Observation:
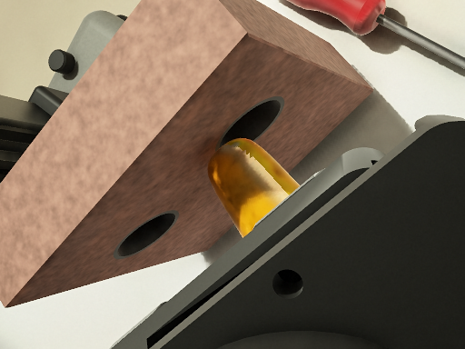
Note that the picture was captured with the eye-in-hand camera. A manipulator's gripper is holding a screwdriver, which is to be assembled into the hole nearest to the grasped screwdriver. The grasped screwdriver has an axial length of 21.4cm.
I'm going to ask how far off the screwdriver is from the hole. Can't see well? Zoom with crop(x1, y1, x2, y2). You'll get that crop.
crop(100, 0, 340, 240)
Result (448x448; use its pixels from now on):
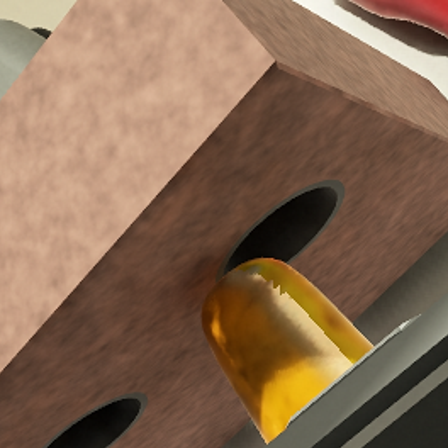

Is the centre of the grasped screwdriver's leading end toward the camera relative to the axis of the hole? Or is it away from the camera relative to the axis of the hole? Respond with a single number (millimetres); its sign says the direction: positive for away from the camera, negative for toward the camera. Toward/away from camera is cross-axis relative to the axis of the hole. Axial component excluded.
-7

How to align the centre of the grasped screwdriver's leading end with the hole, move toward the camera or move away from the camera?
away

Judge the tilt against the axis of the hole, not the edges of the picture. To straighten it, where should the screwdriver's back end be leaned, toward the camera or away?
It should be leaned toward the camera.

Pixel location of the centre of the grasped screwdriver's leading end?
(228, 276)

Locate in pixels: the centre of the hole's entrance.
(280, 238)

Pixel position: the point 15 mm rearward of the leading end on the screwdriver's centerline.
(282, 344)

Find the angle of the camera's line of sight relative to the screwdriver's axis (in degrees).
79°

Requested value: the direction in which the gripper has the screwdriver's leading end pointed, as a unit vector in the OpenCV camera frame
[-0.62, -0.77, 0.14]

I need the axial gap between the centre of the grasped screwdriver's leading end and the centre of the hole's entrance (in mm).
2 mm

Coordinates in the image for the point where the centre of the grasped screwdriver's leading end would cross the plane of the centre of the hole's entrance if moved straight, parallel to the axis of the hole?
(222, 269)
